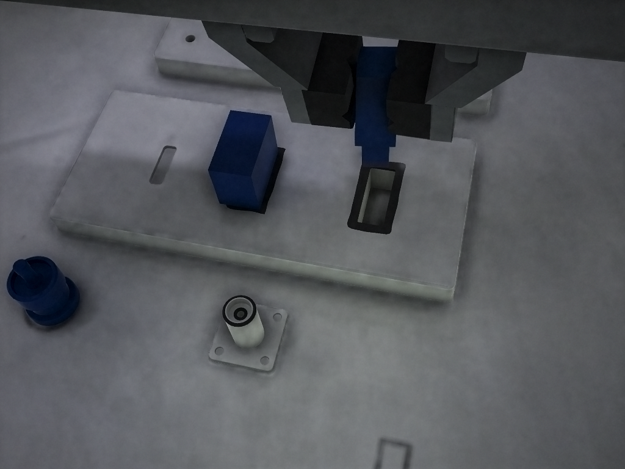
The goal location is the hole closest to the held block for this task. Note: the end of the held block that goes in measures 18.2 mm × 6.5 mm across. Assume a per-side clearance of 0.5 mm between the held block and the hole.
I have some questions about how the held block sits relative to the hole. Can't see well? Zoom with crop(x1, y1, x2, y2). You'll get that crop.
crop(230, 0, 530, 300)
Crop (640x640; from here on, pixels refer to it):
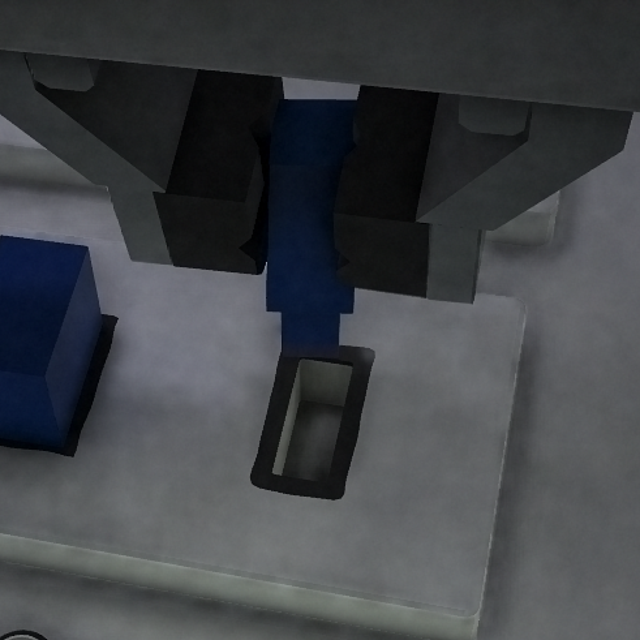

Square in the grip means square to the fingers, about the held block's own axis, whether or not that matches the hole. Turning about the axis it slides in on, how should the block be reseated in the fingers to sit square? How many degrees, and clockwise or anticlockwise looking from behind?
9 degrees clockwise

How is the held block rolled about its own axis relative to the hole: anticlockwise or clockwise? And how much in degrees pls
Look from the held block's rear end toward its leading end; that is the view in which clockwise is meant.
9° anticlockwise

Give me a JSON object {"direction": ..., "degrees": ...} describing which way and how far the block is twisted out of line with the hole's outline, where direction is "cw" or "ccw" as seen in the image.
{"direction": "ccw", "degrees": 9}

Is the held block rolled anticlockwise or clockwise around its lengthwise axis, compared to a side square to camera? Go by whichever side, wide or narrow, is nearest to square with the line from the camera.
Clockwise

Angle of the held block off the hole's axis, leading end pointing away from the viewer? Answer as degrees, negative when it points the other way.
-2

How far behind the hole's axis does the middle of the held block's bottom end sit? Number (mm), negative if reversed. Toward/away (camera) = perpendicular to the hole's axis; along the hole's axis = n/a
2

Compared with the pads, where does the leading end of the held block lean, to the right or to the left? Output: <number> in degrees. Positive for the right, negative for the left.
-1
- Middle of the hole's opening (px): [313, 416]
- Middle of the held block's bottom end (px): [313, 296]
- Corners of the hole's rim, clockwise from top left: [299, 353], [354, 361], [327, 483], [270, 474]
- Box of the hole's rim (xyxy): [270, 353, 354, 483]
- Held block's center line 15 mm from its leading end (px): [314, 206]
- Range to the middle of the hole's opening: 19.0 cm
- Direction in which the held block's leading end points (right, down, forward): [0.08, 0.54, 0.84]
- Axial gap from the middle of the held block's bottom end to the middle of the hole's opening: 23 mm
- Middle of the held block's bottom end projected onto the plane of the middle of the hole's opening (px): [312, 404]
